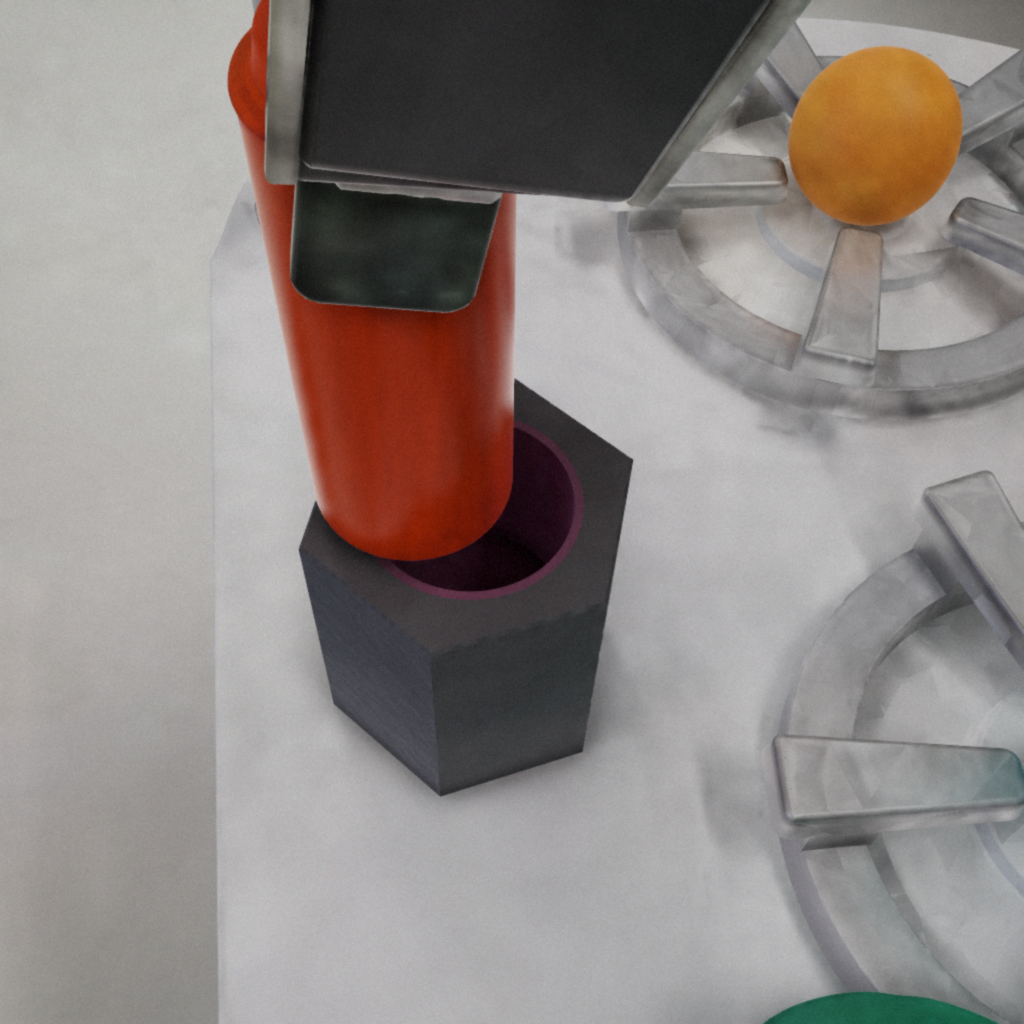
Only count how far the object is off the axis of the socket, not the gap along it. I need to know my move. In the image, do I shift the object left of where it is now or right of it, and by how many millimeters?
Right of it, 10 mm
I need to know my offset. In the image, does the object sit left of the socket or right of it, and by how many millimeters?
Left of it, 10 mm
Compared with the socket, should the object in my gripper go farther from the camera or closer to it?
It should go closer to the camera.
